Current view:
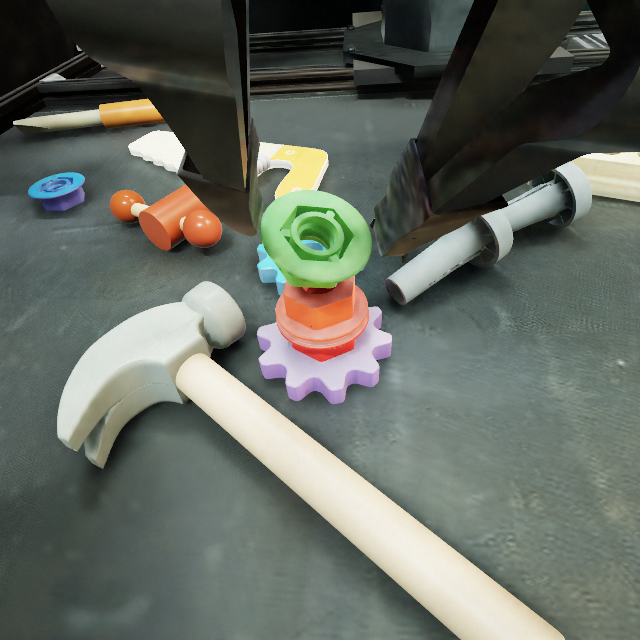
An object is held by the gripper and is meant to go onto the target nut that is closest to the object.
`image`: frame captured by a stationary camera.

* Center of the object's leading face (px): [310, 256]
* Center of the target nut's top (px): [319, 281]
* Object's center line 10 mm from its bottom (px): [316, 237]
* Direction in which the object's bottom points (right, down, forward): [-0.21, 0.44, 0.87]
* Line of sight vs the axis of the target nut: 51 deg
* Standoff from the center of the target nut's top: 12.6 mm
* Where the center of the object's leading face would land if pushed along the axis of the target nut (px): [313, 285]

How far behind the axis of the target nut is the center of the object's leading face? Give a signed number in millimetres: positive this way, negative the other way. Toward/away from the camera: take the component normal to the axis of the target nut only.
-1.9

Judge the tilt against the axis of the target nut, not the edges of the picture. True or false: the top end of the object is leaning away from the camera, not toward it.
False

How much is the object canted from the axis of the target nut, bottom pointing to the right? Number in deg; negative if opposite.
-15

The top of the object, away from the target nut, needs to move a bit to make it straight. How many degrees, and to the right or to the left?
15° to the left
